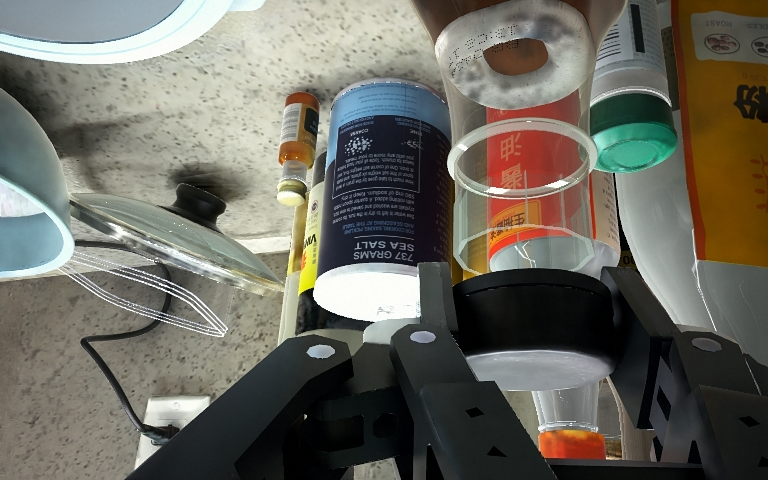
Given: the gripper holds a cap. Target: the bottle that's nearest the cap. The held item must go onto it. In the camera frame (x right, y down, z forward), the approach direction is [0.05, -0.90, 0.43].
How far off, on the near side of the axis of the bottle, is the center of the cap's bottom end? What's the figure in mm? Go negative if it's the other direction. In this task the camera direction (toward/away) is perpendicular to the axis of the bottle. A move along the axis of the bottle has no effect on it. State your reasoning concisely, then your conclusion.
Leading end at (525, 299), bottle at (523, 255)
Gap along the axis ≈ 11.7 mm
Pushed straight on, it lands at (523, 255)
Its miss has a component of 0.2 px to the near side
Scale that way ≈ 1.65 px/mm
Offset = 0.2 / 1.65 = 0.1 mm
Answer: 0.1

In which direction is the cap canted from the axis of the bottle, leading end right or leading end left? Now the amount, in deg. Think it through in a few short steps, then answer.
Leading end at (525, 299)
10 mm back along its center line: (527, 338)
If it were straight, that would be at (526, 339)
The difference has a component of 0.7 px right
At about 4.34 px/mm, that's 0.7 / 4.34 = 0.2 mm
Its back end leans asin(0.2 / 10) = 1° that way, so its leading end points left
Answer: Left, 1°

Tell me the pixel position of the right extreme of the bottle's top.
(595, 252)

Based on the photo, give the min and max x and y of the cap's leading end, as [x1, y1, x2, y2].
[442, 265, 610, 325]

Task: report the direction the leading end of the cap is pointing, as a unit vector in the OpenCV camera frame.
[0.04, -0.90, 0.44]

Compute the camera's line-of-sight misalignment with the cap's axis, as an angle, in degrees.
69°

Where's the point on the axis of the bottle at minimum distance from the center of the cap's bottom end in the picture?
(524, 299)
